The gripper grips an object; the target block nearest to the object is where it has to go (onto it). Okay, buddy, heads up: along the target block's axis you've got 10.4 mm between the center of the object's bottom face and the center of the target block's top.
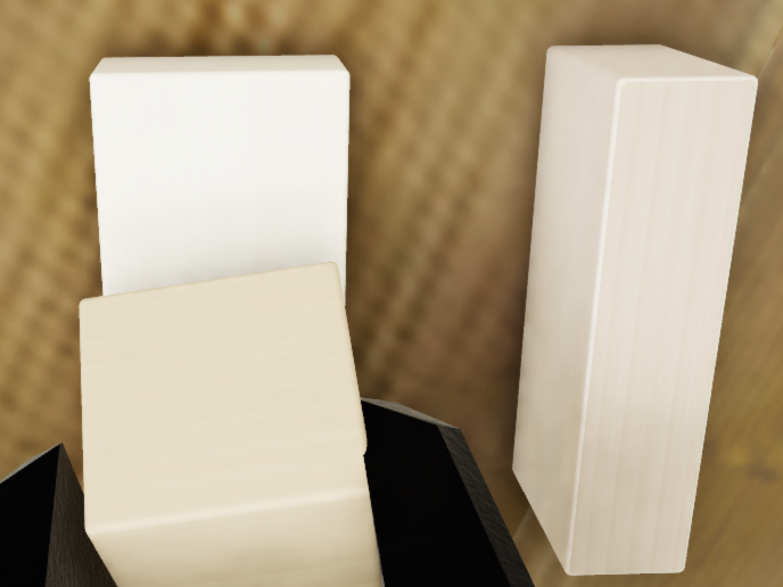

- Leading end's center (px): (225, 349)
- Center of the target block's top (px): (225, 320)
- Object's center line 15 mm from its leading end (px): (236, 461)
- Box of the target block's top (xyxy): [87, 68, 351, 535]
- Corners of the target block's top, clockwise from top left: (87, 72), (351, 68), (342, 530), (116, 535)
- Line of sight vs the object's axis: 56 deg
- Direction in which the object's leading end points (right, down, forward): [-0.10, -0.85, 0.51]
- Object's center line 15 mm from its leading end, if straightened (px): (225, 398)
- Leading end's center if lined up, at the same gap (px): (225, 349)
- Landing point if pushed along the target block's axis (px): (224, 320)
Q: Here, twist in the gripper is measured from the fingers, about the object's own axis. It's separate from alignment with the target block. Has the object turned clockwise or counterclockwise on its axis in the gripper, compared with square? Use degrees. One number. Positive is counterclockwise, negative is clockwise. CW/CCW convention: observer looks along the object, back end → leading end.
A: -1
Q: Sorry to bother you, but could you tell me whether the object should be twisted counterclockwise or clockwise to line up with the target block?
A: Clockwise
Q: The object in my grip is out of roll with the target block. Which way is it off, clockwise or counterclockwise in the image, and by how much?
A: Counterclockwise, by 9°.
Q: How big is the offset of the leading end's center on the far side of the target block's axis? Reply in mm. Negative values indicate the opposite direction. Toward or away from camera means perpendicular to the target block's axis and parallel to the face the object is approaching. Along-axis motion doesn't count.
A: 0.0
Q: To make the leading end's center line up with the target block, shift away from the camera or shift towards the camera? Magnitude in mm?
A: 0.0 mm
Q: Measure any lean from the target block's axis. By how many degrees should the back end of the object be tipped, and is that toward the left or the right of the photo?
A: 4°, toward the left.
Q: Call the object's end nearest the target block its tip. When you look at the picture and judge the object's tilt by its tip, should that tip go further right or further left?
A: The tip should go further right.
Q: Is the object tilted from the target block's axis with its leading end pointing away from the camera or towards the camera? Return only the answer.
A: Towards
